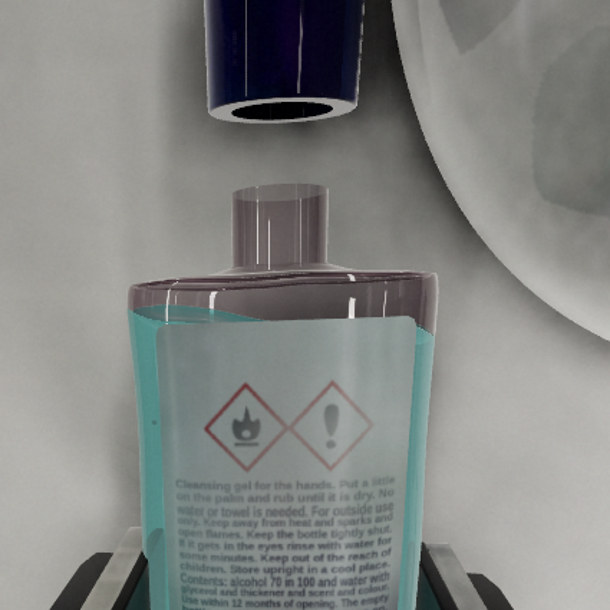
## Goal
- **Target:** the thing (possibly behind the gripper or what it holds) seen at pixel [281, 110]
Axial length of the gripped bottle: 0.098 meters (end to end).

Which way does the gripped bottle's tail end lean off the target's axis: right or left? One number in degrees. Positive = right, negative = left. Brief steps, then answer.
Leading end at (279, 193)
50 mm back along its center line: (279, 502)
If it were straight, that would be at (278, 494)
The difference has a component of 1.5 px right
At about 5.53 px/mm, that's 1.5 / 5.53 = 0.3 mm
Its tail end leans asin(0.3 / 50) = 0° that way
Answer: 0
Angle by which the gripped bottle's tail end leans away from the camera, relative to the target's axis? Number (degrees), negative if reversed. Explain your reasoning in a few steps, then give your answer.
If it were straight, the gripped bottle would be seen about 86° from end-on
It's seen about 81° from end-on
Its tail end leans 86 - 81 = 5° closer to the camera, so its leading end points farther from the camera
Answer: -5
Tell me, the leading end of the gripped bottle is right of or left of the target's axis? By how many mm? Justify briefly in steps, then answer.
Leading end at (279, 193), target at (281, 110)
Gap along the axis ≈ 11.2 mm
Pushed straight in, it lands at (279, 108)
Its miss has a component of 2.3 px left
Scale that way ≈ 6.77 px/mm
Offset = 2.3 / 6.77 = 0.3 mm
Answer: 0.3 mm left
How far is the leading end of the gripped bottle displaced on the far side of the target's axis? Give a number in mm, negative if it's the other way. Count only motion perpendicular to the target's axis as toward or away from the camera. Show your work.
Leading end at (279, 193), target at (281, 110)
Gap along the axis ≈ 11.2 mm
Pushed straight in, it lands at (279, 108)
Its miss has a component of 2.3 px closer to the camera
Scale that way ≈ 1.29 px/mm
Offset = 2.3 / 1.29 = 1.8 mm
Answer: -1.8
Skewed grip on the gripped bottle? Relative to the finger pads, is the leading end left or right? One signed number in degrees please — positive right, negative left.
-2
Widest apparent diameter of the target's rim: 102 px
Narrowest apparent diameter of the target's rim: 19 px
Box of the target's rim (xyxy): [231, 99, 332, 119]
